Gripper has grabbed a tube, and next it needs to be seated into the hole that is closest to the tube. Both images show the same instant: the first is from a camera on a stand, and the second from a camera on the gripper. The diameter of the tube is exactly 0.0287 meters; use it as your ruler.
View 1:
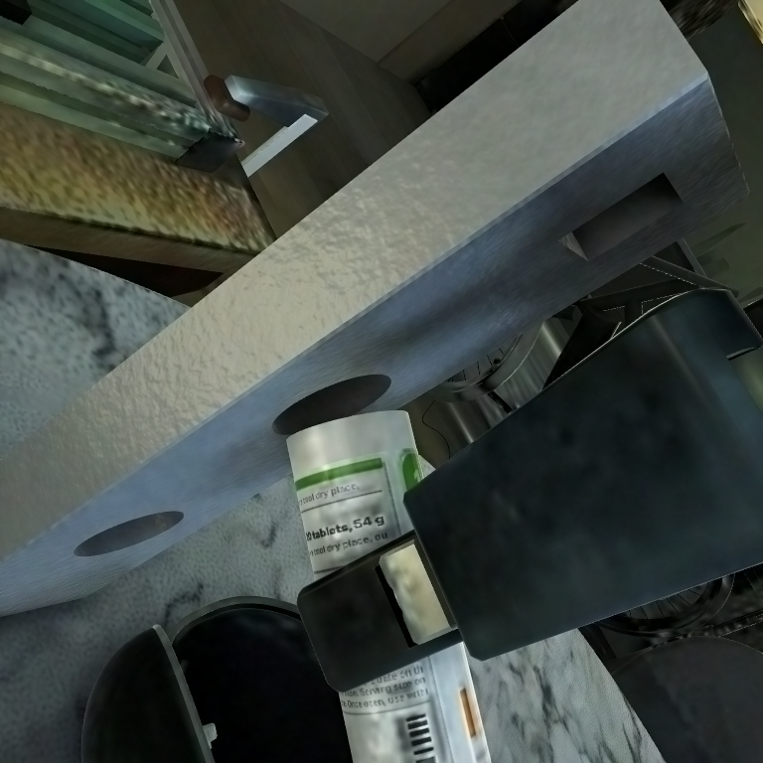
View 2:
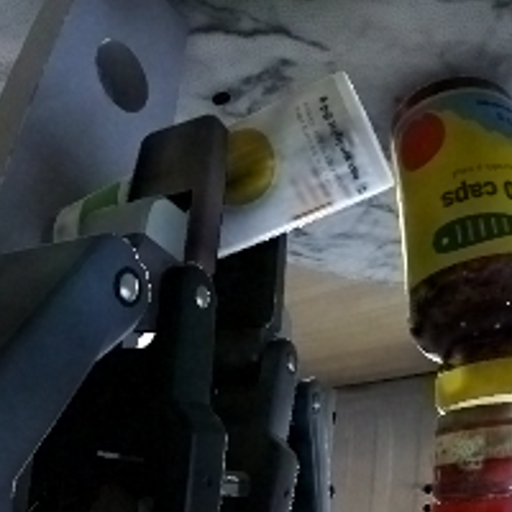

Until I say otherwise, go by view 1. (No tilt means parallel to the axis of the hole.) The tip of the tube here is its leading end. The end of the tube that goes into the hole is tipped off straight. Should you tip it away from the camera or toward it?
away
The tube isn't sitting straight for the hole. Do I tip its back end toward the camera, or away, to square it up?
Toward
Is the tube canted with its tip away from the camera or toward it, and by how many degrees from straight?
Tip toward the camera, 5°
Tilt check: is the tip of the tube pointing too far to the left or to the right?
right
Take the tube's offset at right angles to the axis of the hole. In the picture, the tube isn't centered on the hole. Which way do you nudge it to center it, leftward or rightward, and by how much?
Leftward, 1.3 mm
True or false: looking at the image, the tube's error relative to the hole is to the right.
True
